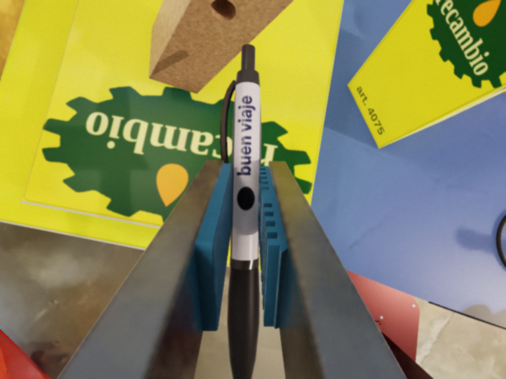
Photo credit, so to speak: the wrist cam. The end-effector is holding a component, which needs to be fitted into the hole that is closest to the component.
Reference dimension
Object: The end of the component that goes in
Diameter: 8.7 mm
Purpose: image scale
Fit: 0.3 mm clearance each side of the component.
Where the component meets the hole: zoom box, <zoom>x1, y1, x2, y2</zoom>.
<zoom>170, 0, 340, 170</zoom>
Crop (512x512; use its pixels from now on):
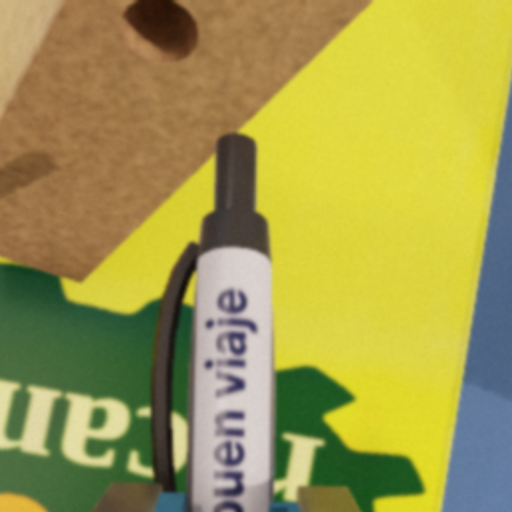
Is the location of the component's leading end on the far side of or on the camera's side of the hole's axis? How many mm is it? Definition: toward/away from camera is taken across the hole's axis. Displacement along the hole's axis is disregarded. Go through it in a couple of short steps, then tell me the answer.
Leading end at x=236, y=146, hole at x=159, y=31
Gap along the axis ≈ 12.1 mm
Pushed straight in, it lands at x=238, y=55
Its miss has a component of 16.2 px away from the camera
Scale that way ≈ 6.64 px/mm
Offset = 16.2 / 6.64 = 2.4 mm
Final answer: 2.4 mm to the far side
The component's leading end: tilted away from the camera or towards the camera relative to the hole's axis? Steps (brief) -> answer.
Leading end at x=236, y=146
30 mm back along its center line: x=231, y=386
If it were straight, that would be at x=230, y=381
The difference has a component of 4.8 px away from the camera
At about 2.94 px/mm, that's 4.8 / 2.94 = 1.6 mm
Its tail end leans asin(1.6 / 30) = 3° that way, so its leading end points towards the camera
Final answer: Towards
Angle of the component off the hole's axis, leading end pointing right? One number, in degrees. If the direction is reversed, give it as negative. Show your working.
Leading end at x=236, y=146
30 mm back along its center line: x=231, y=386
If it were straight, that would be at x=230, y=381
The difference has a component of 2.8 px right
At about 8.26 px/mm, that's 2.8 / 8.26 = 0.3 mm
Its tail end leans asin(0.3 / 30) = 1° that way, so its leading end points left
Final answer: -1
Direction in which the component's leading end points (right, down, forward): [0.02, -1.00, 0.04]
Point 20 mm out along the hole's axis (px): x=153, y=188
